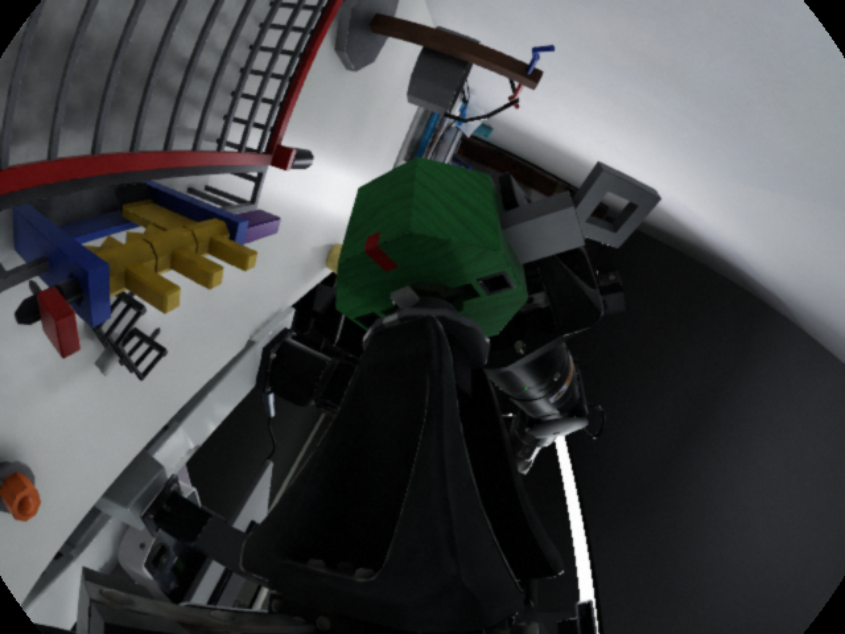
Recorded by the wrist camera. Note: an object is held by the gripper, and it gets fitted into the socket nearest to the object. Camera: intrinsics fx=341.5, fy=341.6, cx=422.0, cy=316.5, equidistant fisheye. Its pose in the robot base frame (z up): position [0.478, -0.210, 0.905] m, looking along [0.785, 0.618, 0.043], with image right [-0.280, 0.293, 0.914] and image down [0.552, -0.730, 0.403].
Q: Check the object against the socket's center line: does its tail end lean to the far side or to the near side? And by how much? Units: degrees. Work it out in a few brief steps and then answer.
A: If it were straight, the object would be seen about 58° from end-on
It's seen about 51° from end-on
Its tail end leans 58 - 51 = 7° to the near side, so its leading end points to the far side
Answer: Near side, 7 degrees
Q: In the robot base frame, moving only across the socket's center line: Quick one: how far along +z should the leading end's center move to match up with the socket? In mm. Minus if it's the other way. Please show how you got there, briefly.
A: Move right ≈ 0.2 mm, along [-0.27, 0.25, 0.93]
Move to the far side ≈ -0.3 mm, along [0.96, 0.14, 0.24]
z: 0.2 × 0.93 + -0.3 × 0.24 = 0.1 mm
Answer: 0.1
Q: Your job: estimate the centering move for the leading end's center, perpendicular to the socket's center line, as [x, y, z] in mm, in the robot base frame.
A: [-0.3, 0.0, 0.1]
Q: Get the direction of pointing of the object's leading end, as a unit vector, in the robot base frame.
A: [0.06, 0.97, -0.25]
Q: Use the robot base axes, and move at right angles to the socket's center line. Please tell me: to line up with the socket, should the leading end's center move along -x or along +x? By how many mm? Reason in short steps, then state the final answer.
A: Move right ≈ 0.2 mm, along [-0.27, 0.25, 0.93]
Move to the far side ≈ -0.3 mm, along [0.96, 0.14, 0.24]
x: 0.2 × -0.27 + -0.3 × 0.96 = -0.3 mm
Answer: -x, 0.3 mm
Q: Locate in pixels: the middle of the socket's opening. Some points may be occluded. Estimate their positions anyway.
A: [428, 303]
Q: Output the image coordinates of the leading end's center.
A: [427, 317]
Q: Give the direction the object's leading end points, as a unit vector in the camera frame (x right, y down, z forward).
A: [0.04, -0.77, 0.63]
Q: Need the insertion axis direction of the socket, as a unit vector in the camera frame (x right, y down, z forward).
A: [0.05, -0.85, 0.52]
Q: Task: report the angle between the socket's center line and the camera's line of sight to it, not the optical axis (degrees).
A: 56 degrees
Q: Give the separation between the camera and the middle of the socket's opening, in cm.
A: 12.2 cm
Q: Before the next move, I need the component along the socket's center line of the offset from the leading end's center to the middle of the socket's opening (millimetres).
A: 5.3 mm
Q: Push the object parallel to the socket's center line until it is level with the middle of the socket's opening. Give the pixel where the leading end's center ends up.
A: [428, 304]
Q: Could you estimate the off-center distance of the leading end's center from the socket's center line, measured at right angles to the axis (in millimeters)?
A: 0.4 mm
